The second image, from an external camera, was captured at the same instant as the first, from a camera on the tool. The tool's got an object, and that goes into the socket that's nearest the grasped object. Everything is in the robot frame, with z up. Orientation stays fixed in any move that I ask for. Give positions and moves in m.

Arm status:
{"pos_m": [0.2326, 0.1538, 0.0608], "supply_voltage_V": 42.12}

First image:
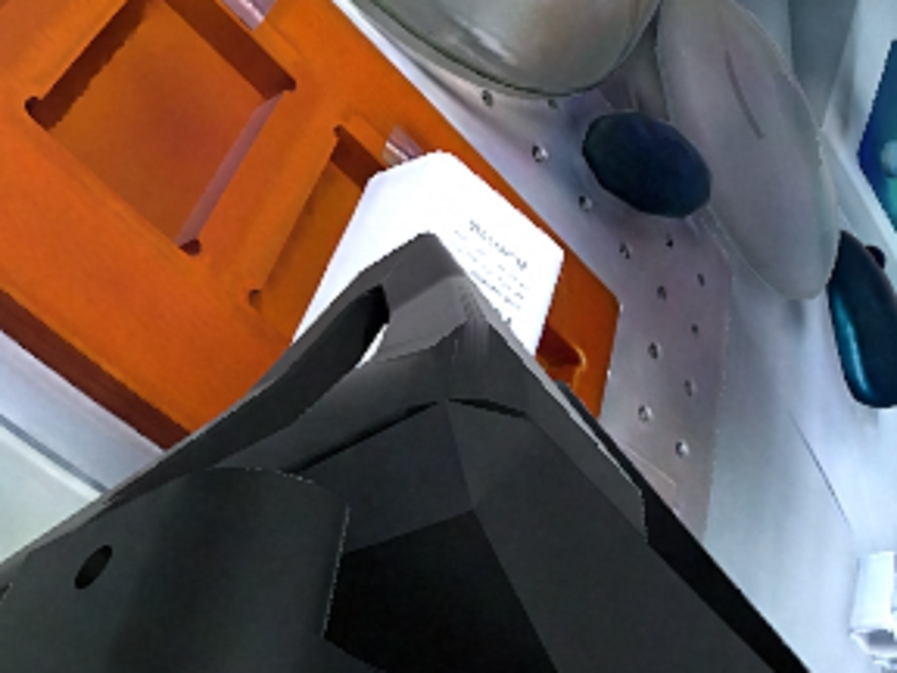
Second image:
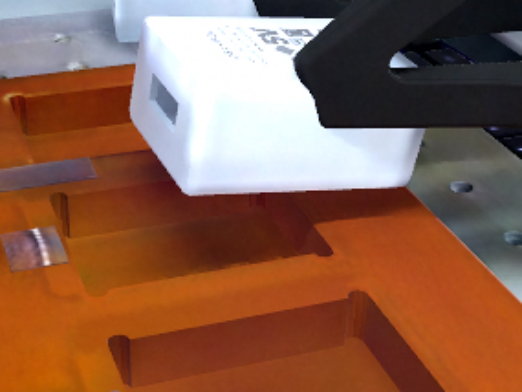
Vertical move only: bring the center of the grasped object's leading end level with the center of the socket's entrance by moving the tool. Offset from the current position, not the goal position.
[0.0000, 0.0000, -0.0113]
